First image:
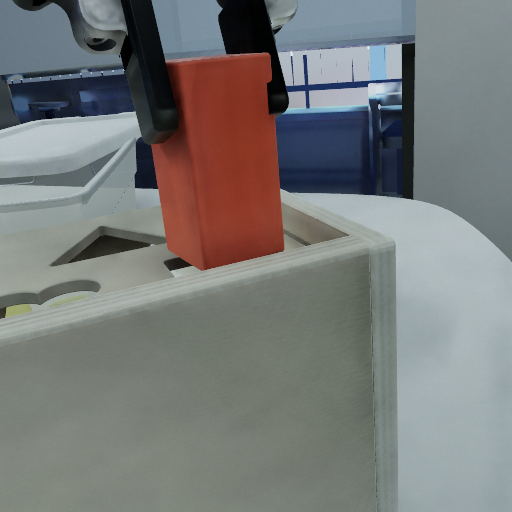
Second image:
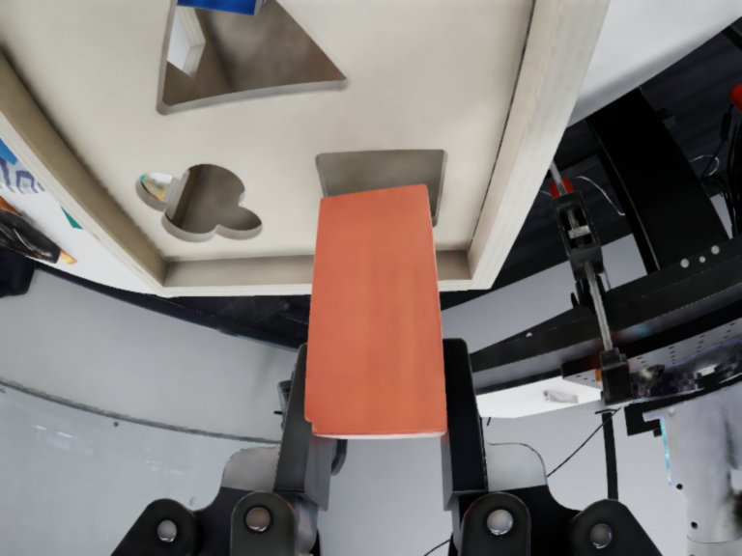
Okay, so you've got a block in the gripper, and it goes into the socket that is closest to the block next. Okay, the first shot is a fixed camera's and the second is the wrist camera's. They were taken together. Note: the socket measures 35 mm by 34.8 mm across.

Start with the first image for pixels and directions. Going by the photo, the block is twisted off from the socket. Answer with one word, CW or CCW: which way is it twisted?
CCW

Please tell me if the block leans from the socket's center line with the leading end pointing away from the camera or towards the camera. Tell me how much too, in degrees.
Away, 0.5°

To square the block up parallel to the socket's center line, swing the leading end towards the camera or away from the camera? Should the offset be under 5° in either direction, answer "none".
none

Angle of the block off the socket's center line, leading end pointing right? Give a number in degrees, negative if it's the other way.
-0.7

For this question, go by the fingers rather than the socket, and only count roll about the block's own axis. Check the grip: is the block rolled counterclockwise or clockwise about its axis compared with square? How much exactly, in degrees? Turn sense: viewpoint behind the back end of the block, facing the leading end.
Counterclockwise, 6.5°

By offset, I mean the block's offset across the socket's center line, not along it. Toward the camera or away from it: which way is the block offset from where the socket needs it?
Toward

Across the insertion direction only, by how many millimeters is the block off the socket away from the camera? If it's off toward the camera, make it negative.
-4.1 mm
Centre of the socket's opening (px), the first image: (224, 265)
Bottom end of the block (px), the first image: (224, 251)
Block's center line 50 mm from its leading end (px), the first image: (207, 93)
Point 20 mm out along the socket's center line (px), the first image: (217, 208)
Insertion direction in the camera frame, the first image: [0.10, 0.93, 0.35]
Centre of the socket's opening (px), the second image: (383, 194)
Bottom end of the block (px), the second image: (381, 220)
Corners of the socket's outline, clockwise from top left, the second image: (314, 154), (448, 149), (436, 227), (332, 230)
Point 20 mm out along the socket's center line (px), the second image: (384, 251)
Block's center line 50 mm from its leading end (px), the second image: (385, 395)
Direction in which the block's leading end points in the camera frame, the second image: [-0.01, -0.89, 0.45]
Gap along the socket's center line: 0.0065 m
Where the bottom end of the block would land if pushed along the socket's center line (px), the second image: (381, 203)
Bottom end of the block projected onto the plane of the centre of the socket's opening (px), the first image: (227, 269)

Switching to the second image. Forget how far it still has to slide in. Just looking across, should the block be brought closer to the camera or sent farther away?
closer

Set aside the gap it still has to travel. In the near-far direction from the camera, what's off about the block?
It's too far from the camera.
